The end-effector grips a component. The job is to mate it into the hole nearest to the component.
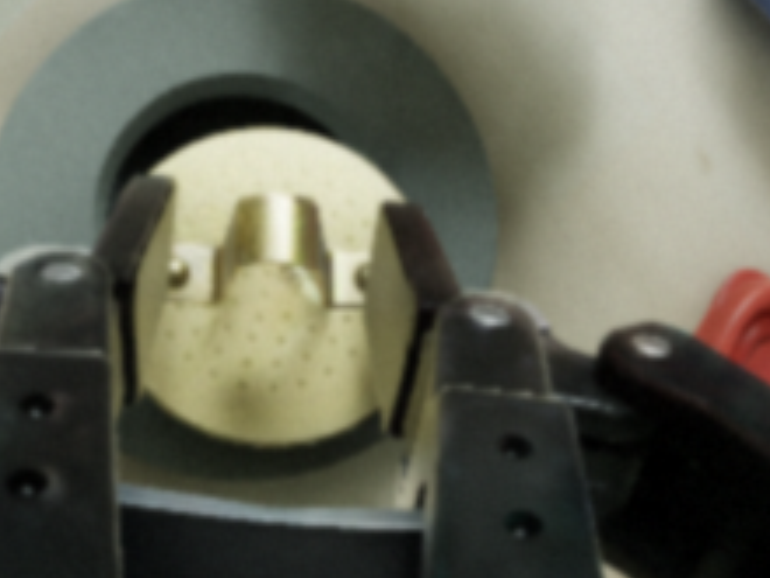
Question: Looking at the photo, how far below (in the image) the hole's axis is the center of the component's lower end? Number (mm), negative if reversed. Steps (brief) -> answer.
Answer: Leading end at (269, 282), hole at (241, 214)
Gap along the axis ≈ 17.7 mm
Pushed straight in, it lands at (265, 287)
Its miss has a component of 72.8 px toward the bottom of the picture
Scale that way ≈ 4.97 px/mm
Offset = 72.8 / 4.97 = 14.6 mm
=> 14.6
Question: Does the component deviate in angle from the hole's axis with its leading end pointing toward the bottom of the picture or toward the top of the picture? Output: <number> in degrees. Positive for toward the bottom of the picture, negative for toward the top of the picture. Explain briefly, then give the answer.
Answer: Leading end at (269, 282)
30 mm back along its center line: (284, 222)
If it were straight, that would be at (281, 268)
The difference has a component of 46.7 px toward the top of the picture
At about 7.12 px/mm, that's 46.7 / 7.12 = 6.6 mm
Its back end leans asin(6.6 / 30) = 13° that way, so its leading end points toward the bottom of the picture
=> 13
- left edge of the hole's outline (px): (92, 210)
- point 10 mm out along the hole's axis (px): (242, 206)
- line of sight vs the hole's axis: 9°
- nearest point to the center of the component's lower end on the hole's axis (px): (242, 199)
